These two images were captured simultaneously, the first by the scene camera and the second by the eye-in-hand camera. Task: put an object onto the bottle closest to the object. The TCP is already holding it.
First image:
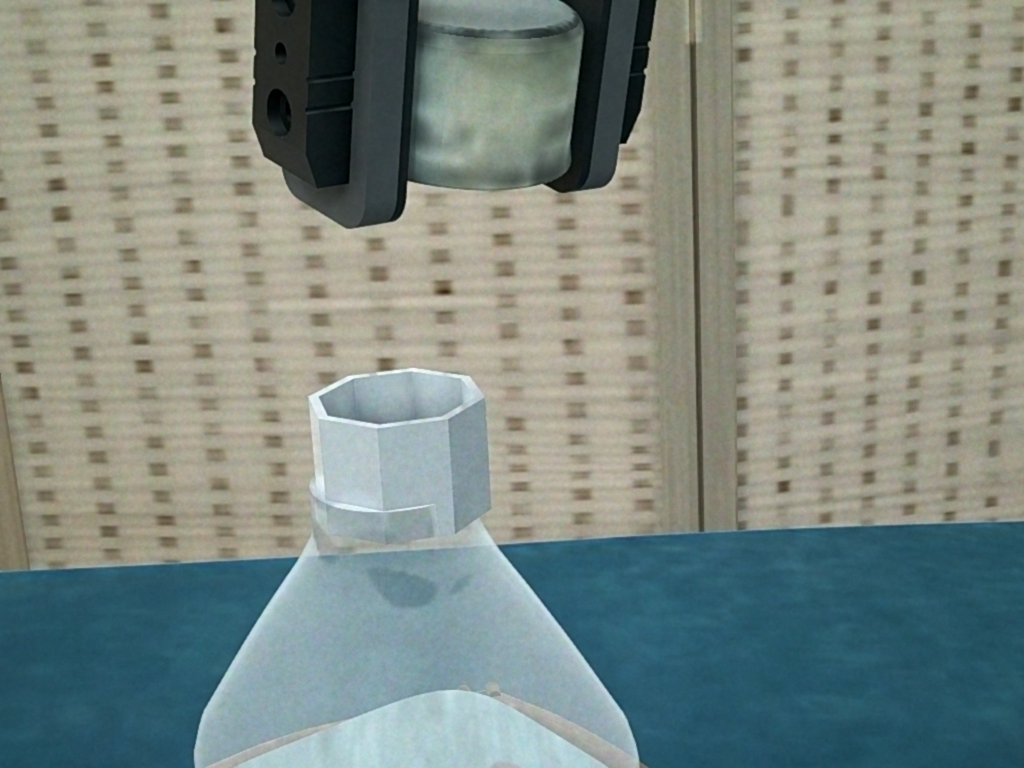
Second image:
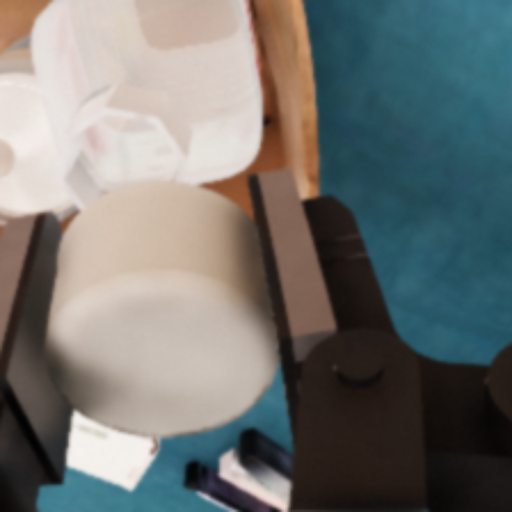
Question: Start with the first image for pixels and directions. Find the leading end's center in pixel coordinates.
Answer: [457, 151]
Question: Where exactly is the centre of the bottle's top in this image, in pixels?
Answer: [396, 396]
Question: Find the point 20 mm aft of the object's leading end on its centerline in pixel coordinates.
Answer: [470, 13]
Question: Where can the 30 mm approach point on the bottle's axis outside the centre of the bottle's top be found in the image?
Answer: [381, 197]
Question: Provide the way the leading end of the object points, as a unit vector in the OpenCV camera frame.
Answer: [-0.10, 0.89, 0.44]
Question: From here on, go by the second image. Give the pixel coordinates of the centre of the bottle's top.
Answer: [121, 171]
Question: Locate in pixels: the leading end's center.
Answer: [162, 268]
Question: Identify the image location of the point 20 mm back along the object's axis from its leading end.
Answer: [161, 365]
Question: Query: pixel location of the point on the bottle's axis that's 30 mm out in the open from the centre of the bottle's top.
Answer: [93, 242]
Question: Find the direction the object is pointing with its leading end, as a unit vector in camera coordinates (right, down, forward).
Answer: [0.04, -0.60, 0.80]
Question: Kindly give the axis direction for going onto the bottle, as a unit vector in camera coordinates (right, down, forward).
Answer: [0.14, -0.45, 0.88]
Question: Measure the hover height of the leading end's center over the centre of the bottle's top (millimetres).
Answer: 35.2 mm
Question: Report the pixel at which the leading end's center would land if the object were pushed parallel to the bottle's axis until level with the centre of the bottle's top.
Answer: [180, 178]
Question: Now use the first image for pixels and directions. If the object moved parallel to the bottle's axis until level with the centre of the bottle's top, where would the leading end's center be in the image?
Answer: [472, 384]
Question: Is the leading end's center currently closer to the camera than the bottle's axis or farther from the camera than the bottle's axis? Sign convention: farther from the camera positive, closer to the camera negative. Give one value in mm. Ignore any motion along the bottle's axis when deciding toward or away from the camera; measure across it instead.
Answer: 3.1
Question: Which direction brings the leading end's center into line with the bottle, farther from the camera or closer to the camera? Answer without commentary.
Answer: Closer
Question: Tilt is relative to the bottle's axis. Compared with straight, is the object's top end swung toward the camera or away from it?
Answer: The top end is swung toward the camera.
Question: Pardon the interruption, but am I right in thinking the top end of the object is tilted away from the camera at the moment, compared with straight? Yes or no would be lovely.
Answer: No
